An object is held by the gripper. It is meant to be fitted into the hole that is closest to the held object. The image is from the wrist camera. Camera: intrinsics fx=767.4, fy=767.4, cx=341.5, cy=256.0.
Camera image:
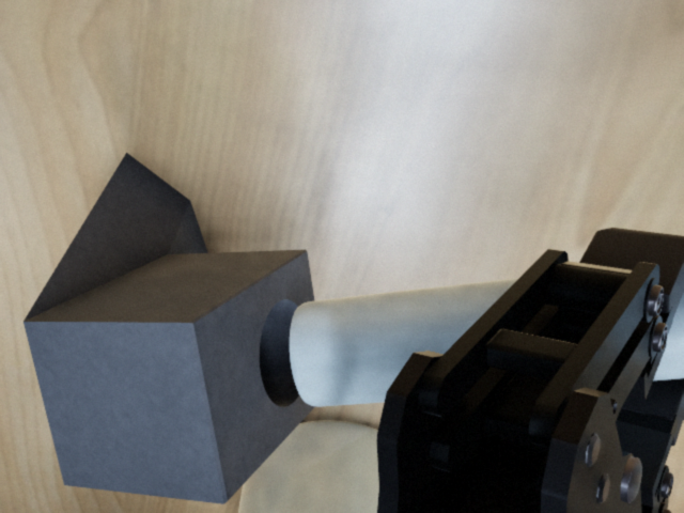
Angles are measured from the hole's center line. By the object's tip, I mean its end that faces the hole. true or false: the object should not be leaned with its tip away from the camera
false
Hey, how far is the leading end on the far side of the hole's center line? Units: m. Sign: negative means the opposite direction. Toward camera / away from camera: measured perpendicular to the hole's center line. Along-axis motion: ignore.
-0.0084
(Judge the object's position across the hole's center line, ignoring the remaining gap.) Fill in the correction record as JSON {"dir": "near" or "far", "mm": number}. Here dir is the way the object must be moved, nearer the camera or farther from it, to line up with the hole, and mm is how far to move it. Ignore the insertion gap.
{"dir": "far", "mm": 8.4}
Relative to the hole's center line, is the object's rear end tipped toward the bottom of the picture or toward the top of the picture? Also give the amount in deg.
up, 6°
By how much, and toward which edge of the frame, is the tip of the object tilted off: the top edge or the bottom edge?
6° toward the bottom edge
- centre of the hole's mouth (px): (286, 352)
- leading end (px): (305, 354)
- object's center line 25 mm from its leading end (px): (410, 344)
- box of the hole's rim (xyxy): [259, 299, 309, 406]
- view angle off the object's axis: 70°
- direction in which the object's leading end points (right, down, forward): [-0.95, 0.12, 0.28]
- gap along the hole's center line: 0.0097 m
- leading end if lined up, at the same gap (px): (321, 353)
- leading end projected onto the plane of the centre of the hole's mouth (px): (269, 353)
